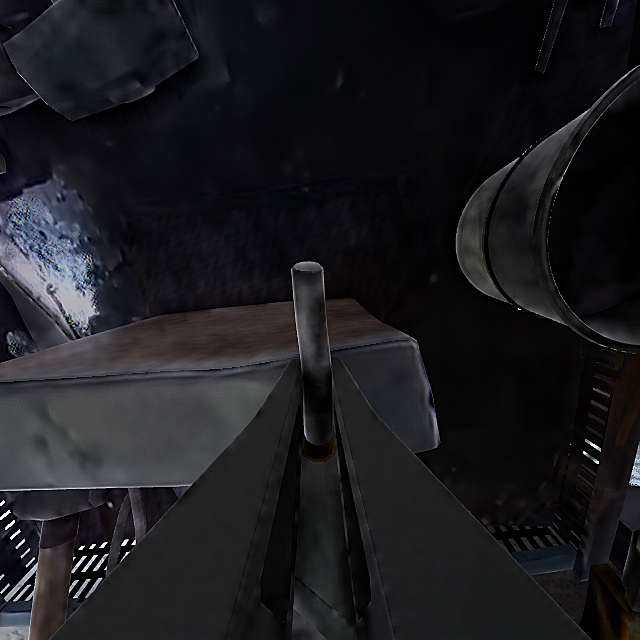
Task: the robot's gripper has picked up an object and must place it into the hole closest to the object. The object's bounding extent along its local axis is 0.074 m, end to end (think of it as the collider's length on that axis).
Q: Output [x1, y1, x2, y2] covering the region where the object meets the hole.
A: [230, 350, 390, 510]
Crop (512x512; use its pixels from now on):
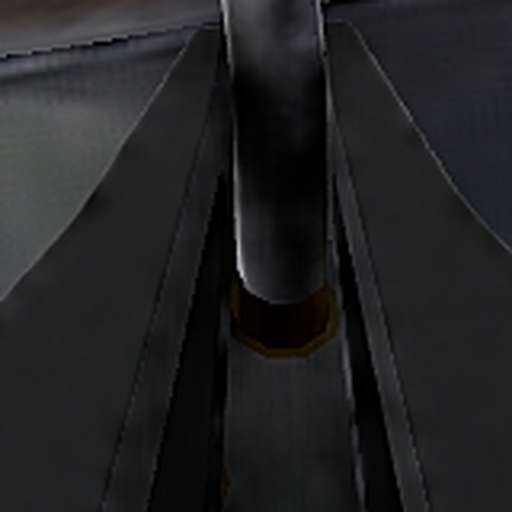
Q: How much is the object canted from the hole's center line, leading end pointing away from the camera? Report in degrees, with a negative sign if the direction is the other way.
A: 10
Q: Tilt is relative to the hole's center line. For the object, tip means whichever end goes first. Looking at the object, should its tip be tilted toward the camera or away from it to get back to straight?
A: toward
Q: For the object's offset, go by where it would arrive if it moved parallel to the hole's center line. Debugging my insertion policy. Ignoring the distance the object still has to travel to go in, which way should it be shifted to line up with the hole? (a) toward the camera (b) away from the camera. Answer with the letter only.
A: a
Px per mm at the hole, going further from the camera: 6.7
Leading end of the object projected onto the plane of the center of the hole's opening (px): [282, 285]
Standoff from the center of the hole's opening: 3 mm
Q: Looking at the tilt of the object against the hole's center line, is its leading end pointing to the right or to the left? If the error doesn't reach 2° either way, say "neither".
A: Right
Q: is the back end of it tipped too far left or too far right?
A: left
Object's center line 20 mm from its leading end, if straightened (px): [291, 146]
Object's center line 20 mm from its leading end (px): [278, 167]
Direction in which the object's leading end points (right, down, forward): [0.02, 0.83, 0.55]
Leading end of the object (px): [283, 267]
